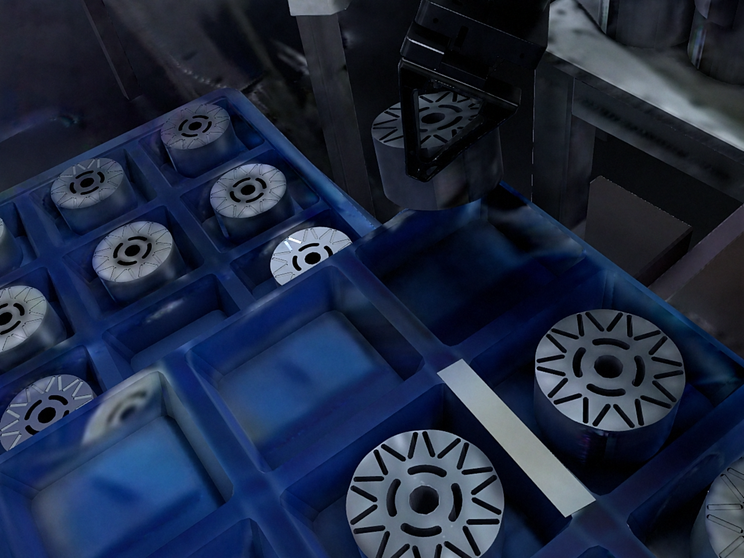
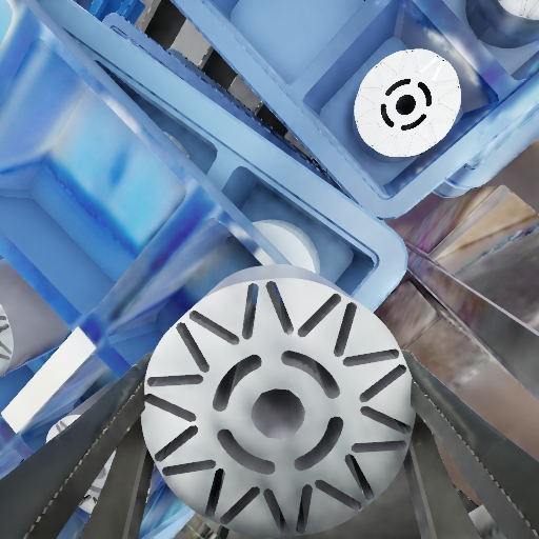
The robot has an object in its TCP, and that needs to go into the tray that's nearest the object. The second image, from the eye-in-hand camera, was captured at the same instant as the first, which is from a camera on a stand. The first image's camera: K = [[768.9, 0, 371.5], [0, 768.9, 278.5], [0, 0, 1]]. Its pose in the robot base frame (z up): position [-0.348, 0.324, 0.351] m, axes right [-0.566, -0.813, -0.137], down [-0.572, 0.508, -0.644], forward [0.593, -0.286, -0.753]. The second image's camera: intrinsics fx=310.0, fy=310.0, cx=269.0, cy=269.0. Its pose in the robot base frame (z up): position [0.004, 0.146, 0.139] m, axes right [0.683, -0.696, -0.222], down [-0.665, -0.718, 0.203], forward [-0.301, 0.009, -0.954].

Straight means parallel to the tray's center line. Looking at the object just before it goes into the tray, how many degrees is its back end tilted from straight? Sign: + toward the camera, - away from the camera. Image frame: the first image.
-13°

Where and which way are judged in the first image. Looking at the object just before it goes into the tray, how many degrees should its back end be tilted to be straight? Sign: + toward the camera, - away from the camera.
+13°

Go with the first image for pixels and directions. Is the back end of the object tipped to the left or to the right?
left

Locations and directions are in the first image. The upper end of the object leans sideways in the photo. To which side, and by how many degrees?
Left, 4°

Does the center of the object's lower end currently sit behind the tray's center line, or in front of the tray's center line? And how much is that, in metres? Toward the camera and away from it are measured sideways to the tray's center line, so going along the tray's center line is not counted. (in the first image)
0.0367 m behind

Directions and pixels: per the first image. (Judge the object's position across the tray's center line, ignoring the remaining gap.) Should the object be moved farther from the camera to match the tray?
No
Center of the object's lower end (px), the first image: (443, 178)
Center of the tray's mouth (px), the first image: (467, 252)
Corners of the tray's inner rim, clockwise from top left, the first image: (350, 251), (482, 171), (592, 253), (449, 350)
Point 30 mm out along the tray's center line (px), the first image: (465, 218)
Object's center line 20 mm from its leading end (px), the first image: (438, 149)
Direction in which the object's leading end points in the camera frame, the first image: [0.19, 0.80, 0.57]
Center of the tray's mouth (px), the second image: (223, 353)
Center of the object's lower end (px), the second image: (275, 356)
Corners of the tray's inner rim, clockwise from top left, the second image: (211, 211), (369, 374), (233, 472), (102, 336)
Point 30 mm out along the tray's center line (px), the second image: (198, 385)
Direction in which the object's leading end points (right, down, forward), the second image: [0.00, -0.11, 0.99]
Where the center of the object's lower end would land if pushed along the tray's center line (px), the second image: (287, 328)
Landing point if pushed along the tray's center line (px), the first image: (446, 211)

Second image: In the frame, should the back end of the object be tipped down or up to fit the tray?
down

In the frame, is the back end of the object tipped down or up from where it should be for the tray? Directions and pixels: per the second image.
up
